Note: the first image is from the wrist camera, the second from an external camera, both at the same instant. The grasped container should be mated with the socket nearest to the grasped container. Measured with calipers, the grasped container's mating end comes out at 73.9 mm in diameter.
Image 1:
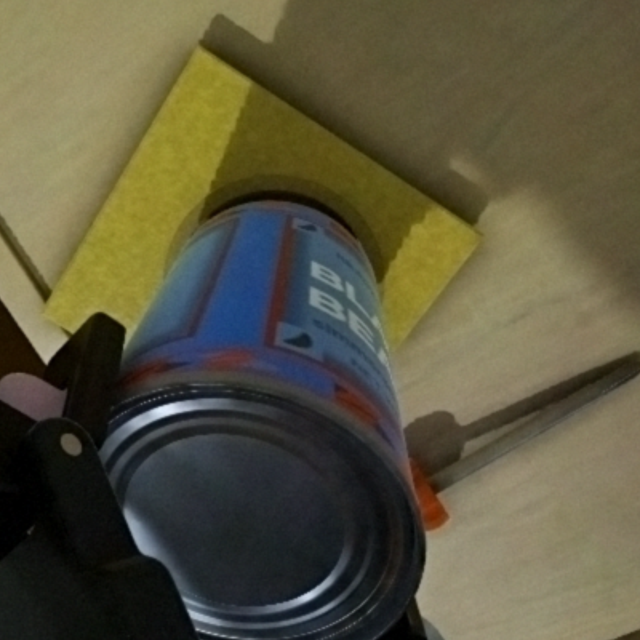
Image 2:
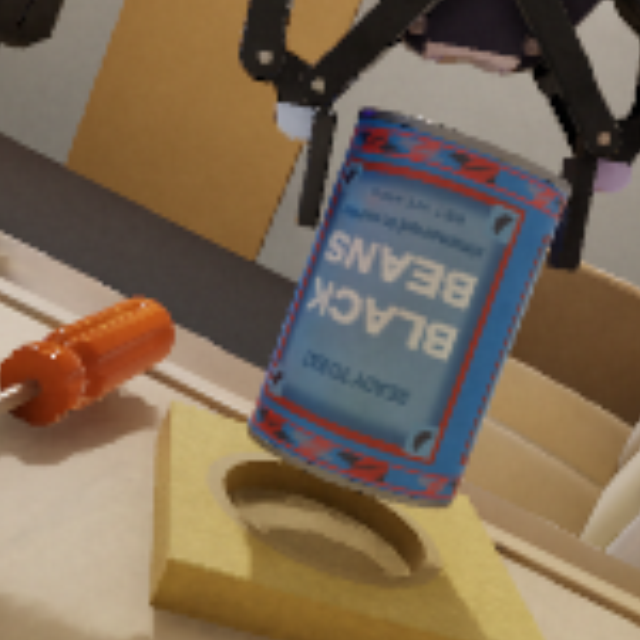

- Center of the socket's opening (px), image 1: (272, 285)
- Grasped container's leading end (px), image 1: (272, 298)
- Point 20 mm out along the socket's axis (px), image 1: (272, 300)
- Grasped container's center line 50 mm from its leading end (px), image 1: (258, 372)
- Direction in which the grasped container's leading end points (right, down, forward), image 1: [0.16, -0.38, 0.91]
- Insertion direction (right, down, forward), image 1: [0.08, -0.24, 0.97]
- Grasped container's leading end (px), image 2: (349, 466)
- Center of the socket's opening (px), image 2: (326, 515)
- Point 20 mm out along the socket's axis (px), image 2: (349, 464)
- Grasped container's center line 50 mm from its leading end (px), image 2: (400, 328)
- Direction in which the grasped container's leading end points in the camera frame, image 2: [-0.35, 0.94, 0.05]
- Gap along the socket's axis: 19.4 mm
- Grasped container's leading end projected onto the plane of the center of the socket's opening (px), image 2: (327, 515)
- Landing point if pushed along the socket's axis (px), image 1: (271, 284)
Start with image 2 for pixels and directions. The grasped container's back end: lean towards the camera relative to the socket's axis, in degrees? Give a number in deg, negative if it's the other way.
-9
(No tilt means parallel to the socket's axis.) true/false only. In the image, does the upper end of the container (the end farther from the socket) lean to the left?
true
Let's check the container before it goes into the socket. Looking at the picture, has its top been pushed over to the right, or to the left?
Left
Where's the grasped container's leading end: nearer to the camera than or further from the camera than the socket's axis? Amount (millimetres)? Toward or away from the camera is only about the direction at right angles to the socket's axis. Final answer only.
Nearer, 0.1 mm
